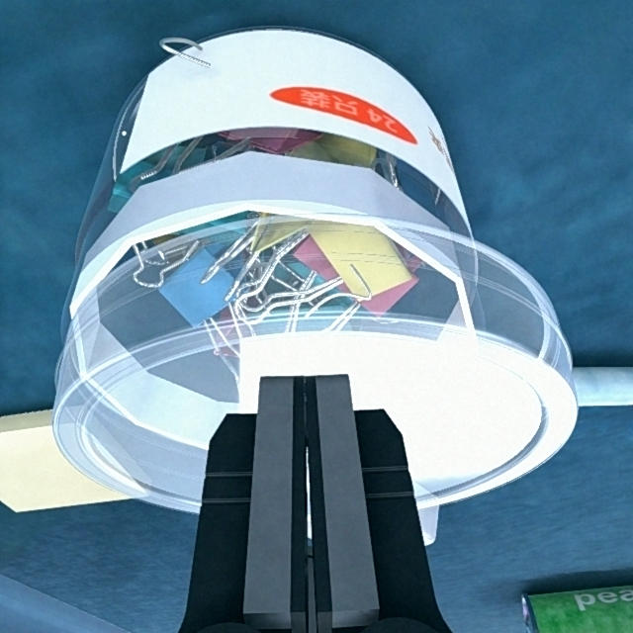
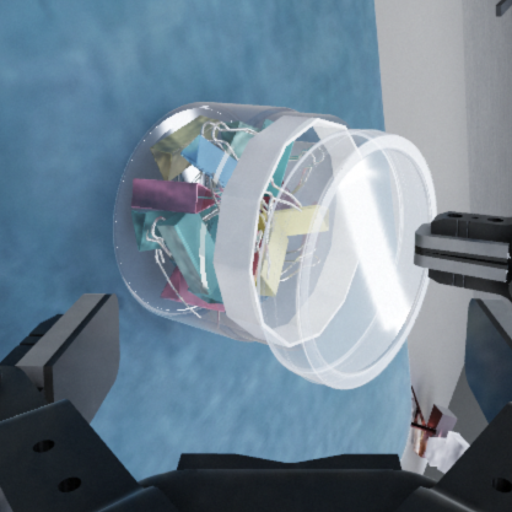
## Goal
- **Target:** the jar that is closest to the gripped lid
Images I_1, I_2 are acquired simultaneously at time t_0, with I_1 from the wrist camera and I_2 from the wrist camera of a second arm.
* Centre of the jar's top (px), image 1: (277, 361)
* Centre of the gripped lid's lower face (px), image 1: (314, 370)
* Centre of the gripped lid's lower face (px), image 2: (340, 250)
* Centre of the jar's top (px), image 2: (318, 231)
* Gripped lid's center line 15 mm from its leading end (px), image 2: (371, 258)
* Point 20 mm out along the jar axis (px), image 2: (362, 239)
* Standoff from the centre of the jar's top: 7.4 mm
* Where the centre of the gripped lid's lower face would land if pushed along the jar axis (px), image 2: (325, 247)
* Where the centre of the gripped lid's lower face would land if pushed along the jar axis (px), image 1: (313, 344)
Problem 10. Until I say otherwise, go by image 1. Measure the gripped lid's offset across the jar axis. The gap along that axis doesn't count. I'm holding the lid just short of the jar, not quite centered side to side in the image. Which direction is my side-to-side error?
Rightward.
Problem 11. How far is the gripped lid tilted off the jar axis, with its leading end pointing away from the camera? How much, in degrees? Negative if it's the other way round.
-7
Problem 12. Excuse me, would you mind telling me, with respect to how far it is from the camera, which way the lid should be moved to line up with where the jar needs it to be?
Farther from the camera
